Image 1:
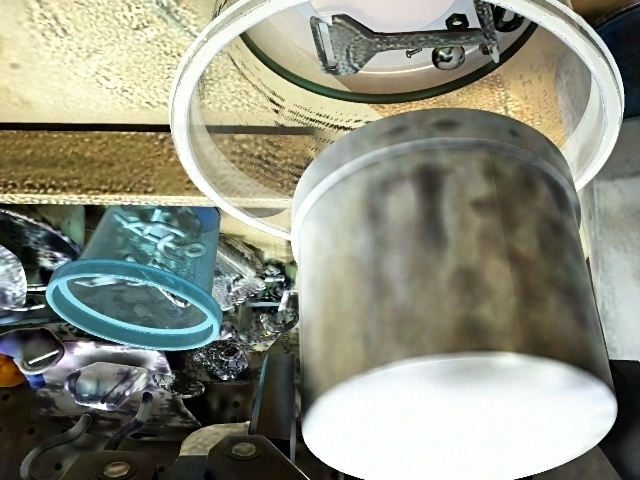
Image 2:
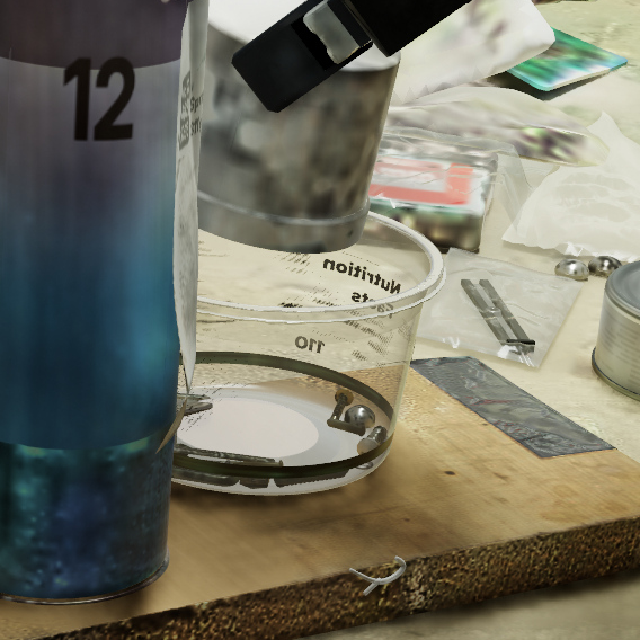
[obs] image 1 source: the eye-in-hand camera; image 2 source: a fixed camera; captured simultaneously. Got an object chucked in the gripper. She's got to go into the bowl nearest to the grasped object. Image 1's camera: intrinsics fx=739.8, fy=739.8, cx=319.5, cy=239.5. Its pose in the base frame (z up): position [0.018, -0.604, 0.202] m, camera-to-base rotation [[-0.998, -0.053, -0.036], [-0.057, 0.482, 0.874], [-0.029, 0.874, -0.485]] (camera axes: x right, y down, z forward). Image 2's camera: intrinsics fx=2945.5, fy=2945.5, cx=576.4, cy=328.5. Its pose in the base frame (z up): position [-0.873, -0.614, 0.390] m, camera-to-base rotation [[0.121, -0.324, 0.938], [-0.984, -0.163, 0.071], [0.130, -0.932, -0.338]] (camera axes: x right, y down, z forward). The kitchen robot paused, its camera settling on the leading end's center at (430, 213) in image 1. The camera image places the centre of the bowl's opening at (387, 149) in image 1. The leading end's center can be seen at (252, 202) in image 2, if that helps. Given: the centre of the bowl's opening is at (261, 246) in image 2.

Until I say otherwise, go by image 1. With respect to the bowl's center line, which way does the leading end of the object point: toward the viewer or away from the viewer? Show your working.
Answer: If it were straight, the object would be seen about 59° from end-on
It's seen about 50° from end-on
Its rear end leans 59 - 50 = 9° toward the viewer, so its leading end points away from the viewer
=> away
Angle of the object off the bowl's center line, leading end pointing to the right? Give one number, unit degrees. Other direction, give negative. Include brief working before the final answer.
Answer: Leading end at (430, 213)
50 mm back along its center line: (453, 392)
If it were straight, that would be at (439, 406)
The difference has a component of 12.5 px to the right
At about 4.67 px/mm, that's 12.5 / 4.67 = 2.7 mm
Its rear end leans asin(2.7 / 50) = 3° that way, so its leading end points to the left
=> -3
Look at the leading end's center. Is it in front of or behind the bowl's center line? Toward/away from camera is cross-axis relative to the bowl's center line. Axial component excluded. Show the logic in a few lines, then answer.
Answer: Image 1: leading end at (430, 213), bowl at (387, 149)
Image 2: leading end at (252, 202), bowl at (261, 246)
Let g be the gap along the axis, d the offset away from image 1's camera, and s the offset to the right in image 1
s ≈ 10.3 mm
In image 1 it looks 16.3 mm out along the axis: 0.81 g + 0.59 d - 0.02 s = 16.3
In image 2 it looks -4.1 mm across the axis (right is positive): -1.0 d - 0.01 s = -4.1
Solving: g = 17.5 mm, d = 4.0 mm
=> behind
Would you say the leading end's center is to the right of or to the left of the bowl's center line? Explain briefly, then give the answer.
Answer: Leading end at (430, 213), bowl at (387, 149)
Gap along the axis ≈ 17.5 mm
Pushed straight in, it lands at (427, 156)
Its miss has a component of 39.3 px to the right
Scale that way ≈ 3.81 px/mm
Offset = 39.3 / 3.81 = 10.3 mm
=> right
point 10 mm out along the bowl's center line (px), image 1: (388, 181)
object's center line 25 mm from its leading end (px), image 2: (272, 129)
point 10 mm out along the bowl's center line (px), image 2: (264, 216)
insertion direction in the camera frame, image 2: [-0.13, 0.93, 0.34]
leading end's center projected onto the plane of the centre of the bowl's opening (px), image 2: (247, 255)
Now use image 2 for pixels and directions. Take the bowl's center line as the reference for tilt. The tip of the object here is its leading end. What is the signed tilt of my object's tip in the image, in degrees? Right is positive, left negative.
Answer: -9°
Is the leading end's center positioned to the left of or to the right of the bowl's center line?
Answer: left
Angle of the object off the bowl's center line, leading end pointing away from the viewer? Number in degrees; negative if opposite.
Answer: 3
